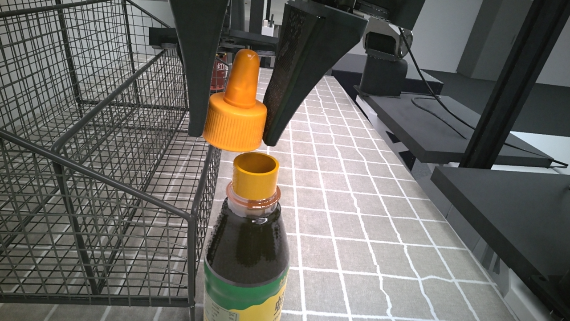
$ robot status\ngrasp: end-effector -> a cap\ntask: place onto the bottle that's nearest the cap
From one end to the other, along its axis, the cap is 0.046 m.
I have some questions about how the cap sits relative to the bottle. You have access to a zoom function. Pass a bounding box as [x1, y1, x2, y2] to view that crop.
[100, 10, 330, 240]
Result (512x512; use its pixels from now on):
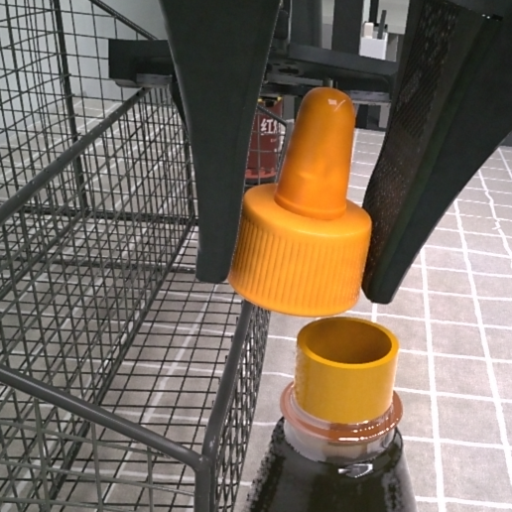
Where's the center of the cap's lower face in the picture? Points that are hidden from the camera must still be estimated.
[294, 284]
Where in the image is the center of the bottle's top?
[348, 341]
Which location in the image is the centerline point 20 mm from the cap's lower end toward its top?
[308, 206]
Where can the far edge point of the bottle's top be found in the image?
[348, 316]
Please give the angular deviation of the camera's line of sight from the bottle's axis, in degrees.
60
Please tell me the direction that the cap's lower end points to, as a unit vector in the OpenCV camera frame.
[-0.25, 0.84, 0.48]
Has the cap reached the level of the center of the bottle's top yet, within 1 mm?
no
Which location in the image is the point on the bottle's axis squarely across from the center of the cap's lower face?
[352, 295]
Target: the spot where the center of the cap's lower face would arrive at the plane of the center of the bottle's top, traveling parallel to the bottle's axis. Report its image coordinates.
[291, 329]
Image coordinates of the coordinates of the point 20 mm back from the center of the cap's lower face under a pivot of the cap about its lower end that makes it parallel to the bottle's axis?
[298, 204]
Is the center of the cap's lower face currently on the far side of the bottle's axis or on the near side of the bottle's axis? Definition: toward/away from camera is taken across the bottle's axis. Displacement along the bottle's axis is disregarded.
far side
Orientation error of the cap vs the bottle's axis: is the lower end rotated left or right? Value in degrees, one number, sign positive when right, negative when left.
-7
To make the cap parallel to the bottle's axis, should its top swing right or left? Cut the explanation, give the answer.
left
